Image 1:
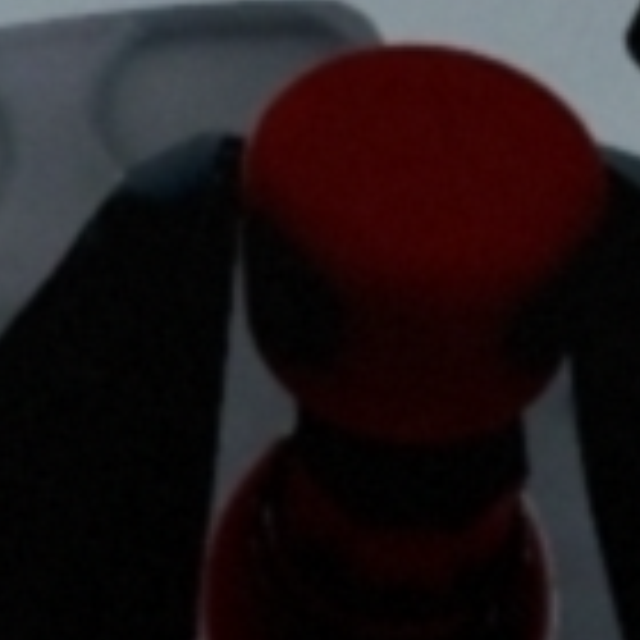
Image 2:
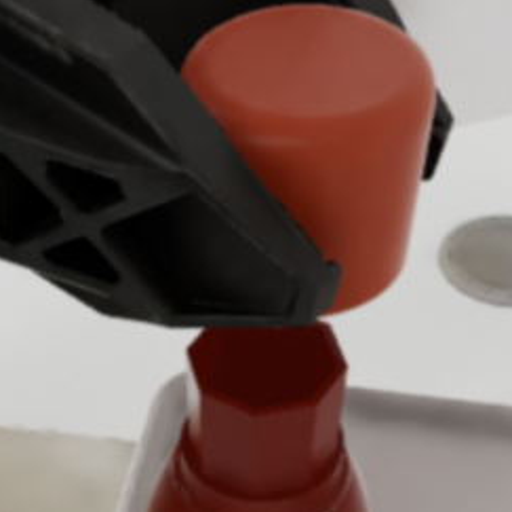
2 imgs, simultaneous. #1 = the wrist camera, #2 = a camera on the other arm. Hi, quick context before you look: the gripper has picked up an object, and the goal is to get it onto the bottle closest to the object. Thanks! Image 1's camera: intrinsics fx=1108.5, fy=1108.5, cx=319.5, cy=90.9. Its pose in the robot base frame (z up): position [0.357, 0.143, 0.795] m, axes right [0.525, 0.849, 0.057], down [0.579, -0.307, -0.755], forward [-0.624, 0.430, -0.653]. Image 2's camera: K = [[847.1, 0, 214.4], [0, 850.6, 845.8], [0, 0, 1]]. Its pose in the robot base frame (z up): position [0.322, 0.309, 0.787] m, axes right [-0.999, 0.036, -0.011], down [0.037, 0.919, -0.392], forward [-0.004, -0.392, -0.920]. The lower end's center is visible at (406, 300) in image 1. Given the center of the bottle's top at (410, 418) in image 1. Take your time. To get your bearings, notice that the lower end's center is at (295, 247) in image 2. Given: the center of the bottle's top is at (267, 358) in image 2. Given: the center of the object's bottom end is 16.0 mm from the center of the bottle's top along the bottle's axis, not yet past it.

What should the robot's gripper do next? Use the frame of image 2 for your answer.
Move the object 3.0 mm left. Then guide it straight on.
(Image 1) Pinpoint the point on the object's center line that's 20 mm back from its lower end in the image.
(427, 148)
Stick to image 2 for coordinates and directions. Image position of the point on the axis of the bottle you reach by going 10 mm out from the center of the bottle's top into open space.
(270, 293)
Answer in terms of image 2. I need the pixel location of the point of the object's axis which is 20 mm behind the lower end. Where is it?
(308, 63)
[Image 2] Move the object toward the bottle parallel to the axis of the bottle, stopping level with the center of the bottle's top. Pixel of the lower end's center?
(287, 355)
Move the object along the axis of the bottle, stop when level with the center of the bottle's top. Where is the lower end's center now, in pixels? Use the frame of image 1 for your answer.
(390, 397)
